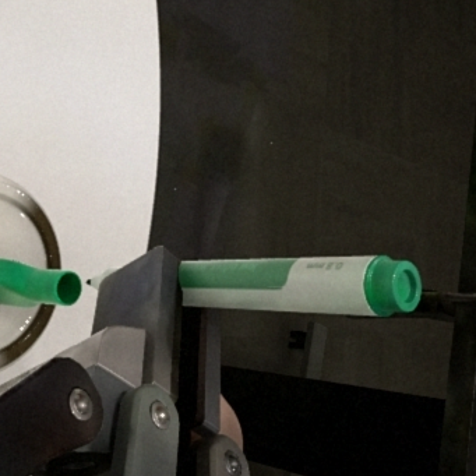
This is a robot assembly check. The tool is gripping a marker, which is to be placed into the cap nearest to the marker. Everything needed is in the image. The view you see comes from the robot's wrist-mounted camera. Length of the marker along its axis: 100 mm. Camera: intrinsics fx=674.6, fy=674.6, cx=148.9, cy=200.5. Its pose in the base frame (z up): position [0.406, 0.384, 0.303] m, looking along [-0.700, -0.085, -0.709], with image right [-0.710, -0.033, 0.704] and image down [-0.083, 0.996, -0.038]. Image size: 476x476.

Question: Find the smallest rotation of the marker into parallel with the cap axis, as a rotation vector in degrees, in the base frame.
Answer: [-2, -7, 0]
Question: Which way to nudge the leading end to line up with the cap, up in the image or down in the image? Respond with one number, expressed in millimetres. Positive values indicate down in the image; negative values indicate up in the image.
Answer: 2
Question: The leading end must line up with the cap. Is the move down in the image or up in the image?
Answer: Down
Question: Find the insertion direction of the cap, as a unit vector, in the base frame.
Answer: [0.00, 0.00, -1.00]
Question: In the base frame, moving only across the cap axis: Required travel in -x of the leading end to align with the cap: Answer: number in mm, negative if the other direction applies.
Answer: 6
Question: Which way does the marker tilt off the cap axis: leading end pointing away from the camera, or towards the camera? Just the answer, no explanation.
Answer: Away
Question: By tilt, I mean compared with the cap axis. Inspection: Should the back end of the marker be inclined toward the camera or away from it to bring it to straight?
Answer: The back end should be inclined 7° away from the camera.
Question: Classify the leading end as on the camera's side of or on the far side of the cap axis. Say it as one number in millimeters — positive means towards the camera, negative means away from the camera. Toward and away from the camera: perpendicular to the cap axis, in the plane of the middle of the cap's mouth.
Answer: 6
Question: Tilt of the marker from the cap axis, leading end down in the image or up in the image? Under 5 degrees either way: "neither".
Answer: neither
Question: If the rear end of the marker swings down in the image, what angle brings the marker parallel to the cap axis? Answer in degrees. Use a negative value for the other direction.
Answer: 2
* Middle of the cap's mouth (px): [69, 288]
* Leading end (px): [85, 282]
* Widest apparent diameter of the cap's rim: 31 px
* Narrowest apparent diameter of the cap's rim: 24 px
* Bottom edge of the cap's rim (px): [67, 303]
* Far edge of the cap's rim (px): [81, 289]
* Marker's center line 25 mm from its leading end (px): [137, 282]
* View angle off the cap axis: 38 degrees
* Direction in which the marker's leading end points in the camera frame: [-0.61, 0.09, 0.79]
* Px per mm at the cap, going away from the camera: 2.6
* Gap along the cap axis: 15 mm
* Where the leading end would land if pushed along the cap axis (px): [52, 279]
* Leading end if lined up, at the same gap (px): [101, 291]
